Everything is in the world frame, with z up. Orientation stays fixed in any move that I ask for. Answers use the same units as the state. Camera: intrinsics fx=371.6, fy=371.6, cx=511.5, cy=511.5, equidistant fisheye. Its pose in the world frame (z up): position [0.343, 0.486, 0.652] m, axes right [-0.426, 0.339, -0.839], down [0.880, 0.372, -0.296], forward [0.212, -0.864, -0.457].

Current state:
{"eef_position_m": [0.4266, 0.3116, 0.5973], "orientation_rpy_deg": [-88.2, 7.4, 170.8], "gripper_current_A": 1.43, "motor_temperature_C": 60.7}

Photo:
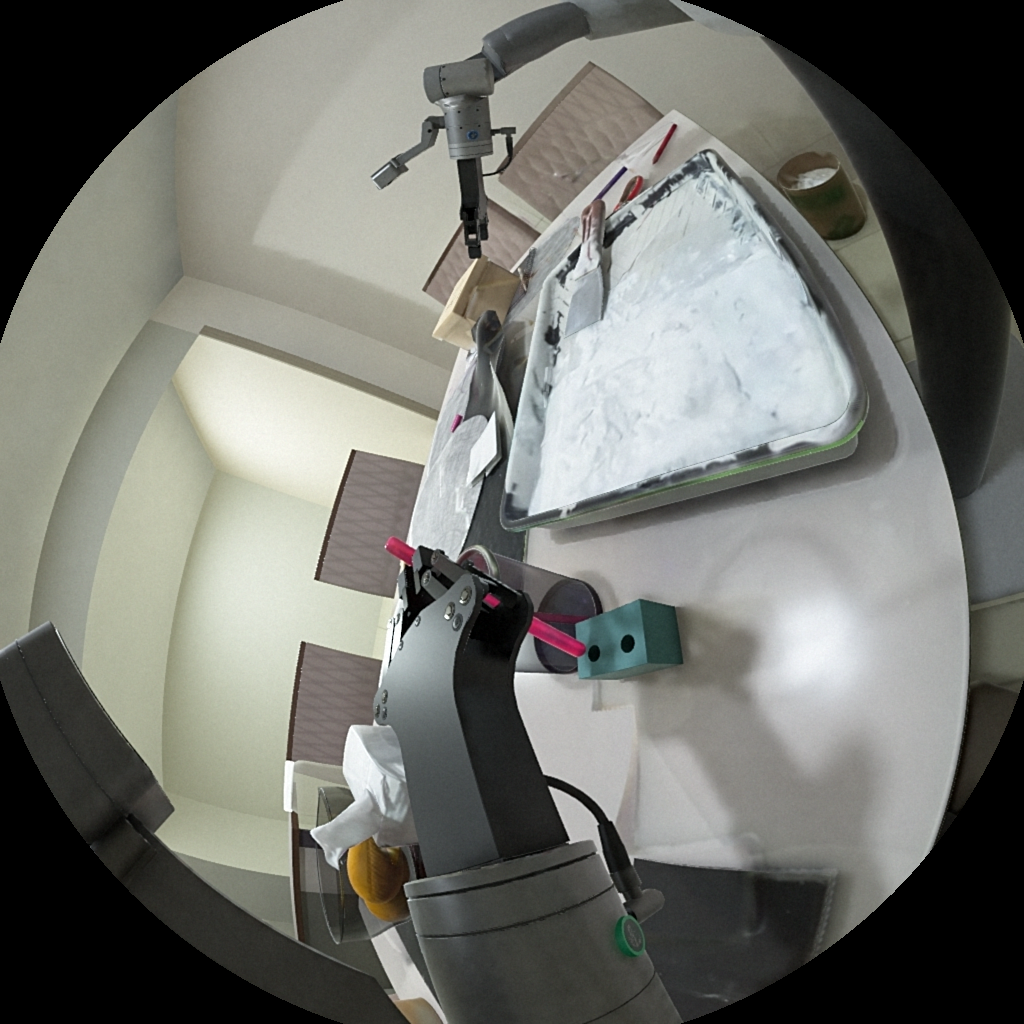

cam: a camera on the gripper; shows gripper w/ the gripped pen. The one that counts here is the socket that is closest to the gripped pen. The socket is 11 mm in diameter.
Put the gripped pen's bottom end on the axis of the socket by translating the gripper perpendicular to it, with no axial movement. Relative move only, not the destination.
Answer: [-0.0012, 0.0028, 0.0000]

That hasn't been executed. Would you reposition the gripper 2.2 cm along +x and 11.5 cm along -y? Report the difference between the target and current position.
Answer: [0.0220, -0.1150, 0.0000]

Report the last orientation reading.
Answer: [-88.2, 7.4, 170.8]
